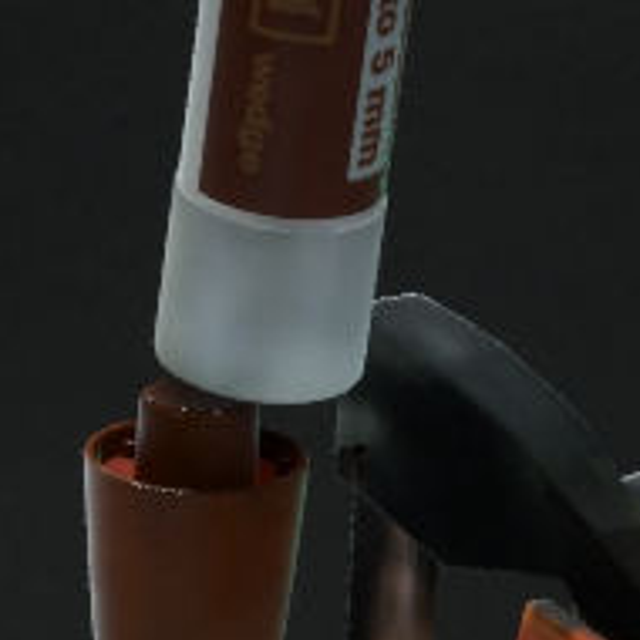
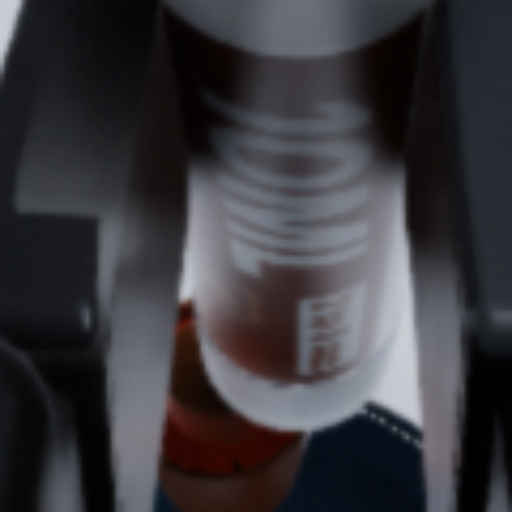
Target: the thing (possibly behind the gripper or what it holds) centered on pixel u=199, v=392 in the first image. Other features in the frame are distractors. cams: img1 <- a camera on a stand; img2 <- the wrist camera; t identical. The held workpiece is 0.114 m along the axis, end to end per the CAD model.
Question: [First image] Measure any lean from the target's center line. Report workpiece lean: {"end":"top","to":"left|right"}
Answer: {"end":"top","to":"right"}
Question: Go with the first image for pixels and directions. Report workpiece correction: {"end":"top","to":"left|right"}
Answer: {"end":"top","to":"left"}
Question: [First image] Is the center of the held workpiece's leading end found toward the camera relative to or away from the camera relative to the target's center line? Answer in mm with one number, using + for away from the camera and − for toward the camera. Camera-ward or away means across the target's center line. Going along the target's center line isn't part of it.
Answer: 6.1
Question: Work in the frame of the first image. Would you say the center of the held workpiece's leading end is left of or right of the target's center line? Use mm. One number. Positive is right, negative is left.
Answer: 4.8
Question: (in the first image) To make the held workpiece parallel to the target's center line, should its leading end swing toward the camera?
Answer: yes
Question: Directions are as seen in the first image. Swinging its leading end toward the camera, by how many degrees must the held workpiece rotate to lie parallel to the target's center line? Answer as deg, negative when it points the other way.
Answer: 6
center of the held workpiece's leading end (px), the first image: (258, 359)
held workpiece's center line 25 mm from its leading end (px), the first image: (294, 87)
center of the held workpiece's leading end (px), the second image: (297, 337)
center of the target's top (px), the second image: (217, 363)
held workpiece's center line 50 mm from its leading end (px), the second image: (298, 133)
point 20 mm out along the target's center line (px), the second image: (207, 272)
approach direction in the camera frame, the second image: [0.08, 0.46, 0.89]
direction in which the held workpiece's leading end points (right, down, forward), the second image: [0.08, 0.35, 0.93]
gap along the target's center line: 1.1 mm
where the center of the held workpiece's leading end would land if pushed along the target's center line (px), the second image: (297, 342)
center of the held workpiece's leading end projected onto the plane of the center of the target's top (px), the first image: (257, 371)
